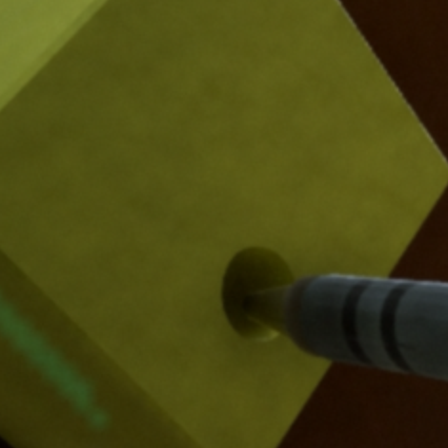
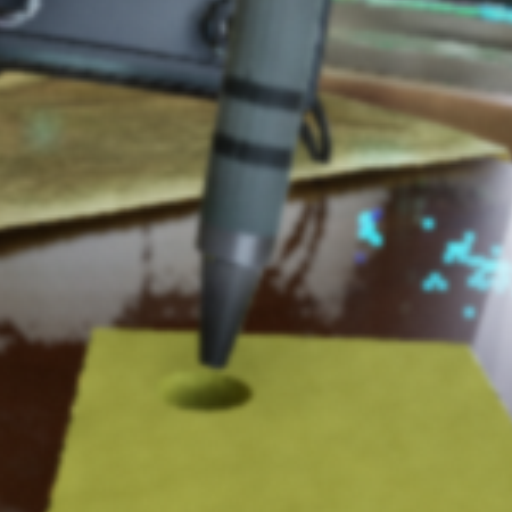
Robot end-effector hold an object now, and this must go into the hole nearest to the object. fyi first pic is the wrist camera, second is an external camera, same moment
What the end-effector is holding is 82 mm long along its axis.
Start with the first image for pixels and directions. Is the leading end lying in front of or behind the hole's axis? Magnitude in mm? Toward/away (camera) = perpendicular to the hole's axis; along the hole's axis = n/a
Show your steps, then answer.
The first image: leading end at (252, 305), hole at (260, 292)
The second image: leading end at (211, 368), hole at (203, 391)
Let g be the gap along the axis, d the offset away from the first image's camera, and s the offset downward in the first image
s ≈ 1.3 mm
In the first image it looks -0.6 mm out along the axis: 0.66 g + 0.75 d - 0.01 s = -0.6
In the second image it looks 2.3 mm out along the axis: 0.9 g - 0.28 d + 0.33 s = 2.3
Solving: g = 1.4 mm, d = -2.1 mm
So: In front, 2.1 mm
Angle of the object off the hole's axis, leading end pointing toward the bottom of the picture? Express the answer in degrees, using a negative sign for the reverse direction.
-1
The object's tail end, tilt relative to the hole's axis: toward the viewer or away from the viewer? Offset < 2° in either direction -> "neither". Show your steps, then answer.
If it were straight, the object would be seen about 41° from end-on
It's seen about 30° from end-on
Its tail end leans 41 - 30 = 11° toward the viewer, so its leading end points away from the viewer
So: Toward
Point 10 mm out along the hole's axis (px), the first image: (331, 296)
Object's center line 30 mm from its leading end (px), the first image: (439, 325)
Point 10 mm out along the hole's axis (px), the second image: (207, 297)
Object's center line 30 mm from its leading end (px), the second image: (267, 74)
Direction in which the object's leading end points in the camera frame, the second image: [-0.16, 0.94, 0.29]
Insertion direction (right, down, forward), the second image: [-0.01, 0.91, 0.42]
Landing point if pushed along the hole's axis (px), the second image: (210, 381)
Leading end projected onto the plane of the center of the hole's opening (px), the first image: (242, 305)
